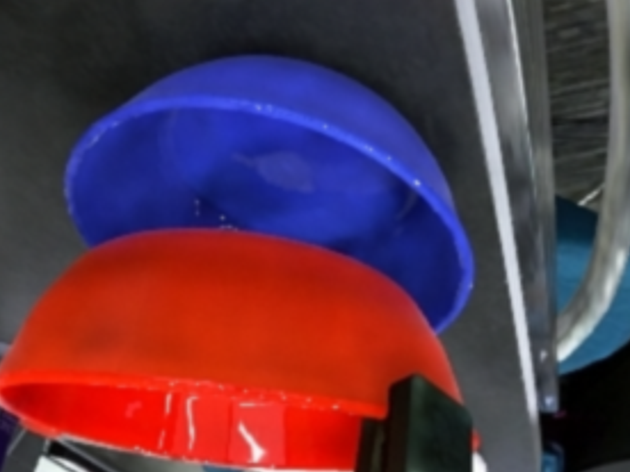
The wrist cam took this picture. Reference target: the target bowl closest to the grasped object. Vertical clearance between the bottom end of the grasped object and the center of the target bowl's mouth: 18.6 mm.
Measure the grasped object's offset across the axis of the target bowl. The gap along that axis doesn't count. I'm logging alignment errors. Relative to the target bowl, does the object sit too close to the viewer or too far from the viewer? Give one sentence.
It sits too close to the viewer.
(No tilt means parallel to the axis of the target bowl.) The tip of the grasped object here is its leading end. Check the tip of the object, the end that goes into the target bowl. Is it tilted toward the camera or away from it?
Toward the camera
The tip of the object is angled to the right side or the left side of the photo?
It is angled to the left side.
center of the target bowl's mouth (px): [258, 261]
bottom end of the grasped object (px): [244, 299]
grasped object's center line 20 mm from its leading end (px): [237, 362]
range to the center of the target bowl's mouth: 21.7 cm
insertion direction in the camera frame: [0.14, -0.79, 0.60]
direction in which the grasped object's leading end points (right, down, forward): [0.02, -0.89, 0.45]
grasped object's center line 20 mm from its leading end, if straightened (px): [227, 357]
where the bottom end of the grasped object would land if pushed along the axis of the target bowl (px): [259, 250]
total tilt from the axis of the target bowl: 12.1 degrees
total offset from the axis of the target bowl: 6.4 mm
